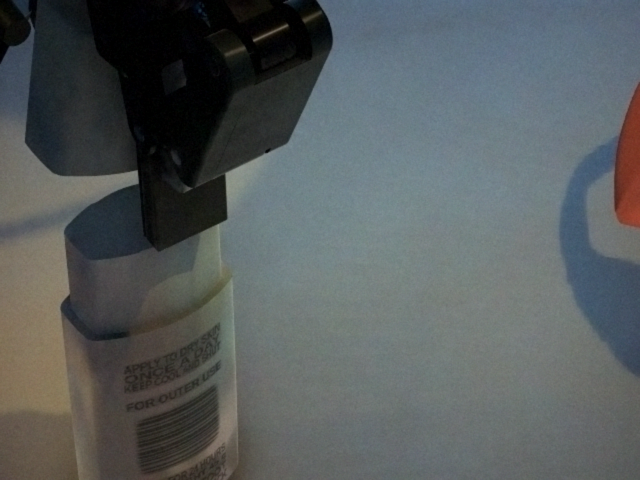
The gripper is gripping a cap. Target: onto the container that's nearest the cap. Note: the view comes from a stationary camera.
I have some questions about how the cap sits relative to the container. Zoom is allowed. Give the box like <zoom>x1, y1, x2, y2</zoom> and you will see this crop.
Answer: <zoom>0, 50, 300, 350</zoom>
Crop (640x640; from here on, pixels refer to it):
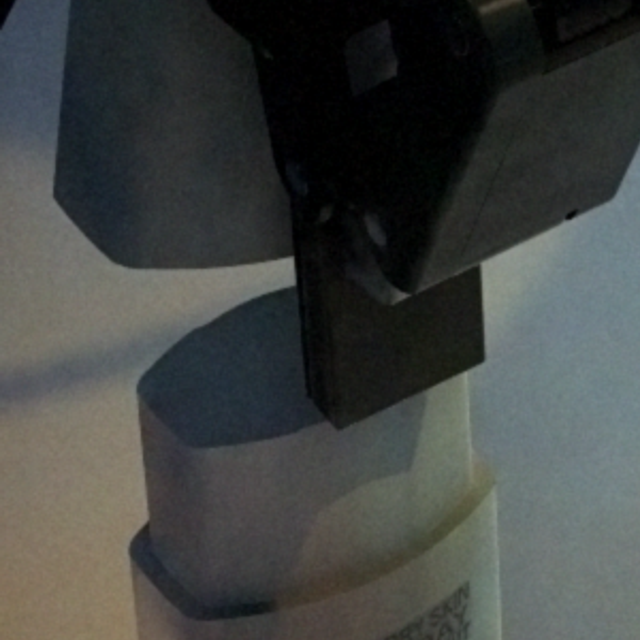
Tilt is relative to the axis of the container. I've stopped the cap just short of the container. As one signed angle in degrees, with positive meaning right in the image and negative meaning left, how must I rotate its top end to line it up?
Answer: -8°
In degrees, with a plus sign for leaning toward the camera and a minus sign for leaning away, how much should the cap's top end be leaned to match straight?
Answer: +3°
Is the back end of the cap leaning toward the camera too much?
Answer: No
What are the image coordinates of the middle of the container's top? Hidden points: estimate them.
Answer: [303, 355]
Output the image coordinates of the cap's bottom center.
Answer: [248, 183]
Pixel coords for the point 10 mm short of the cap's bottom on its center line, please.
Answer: [255, 114]
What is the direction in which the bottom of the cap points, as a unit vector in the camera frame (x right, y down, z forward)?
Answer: [-0.14, 0.78, 0.61]
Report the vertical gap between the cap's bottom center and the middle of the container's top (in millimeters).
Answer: 27.7 mm
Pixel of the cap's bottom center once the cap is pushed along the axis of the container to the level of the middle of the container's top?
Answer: [261, 360]
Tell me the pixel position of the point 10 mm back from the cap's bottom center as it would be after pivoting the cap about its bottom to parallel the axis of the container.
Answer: [243, 116]
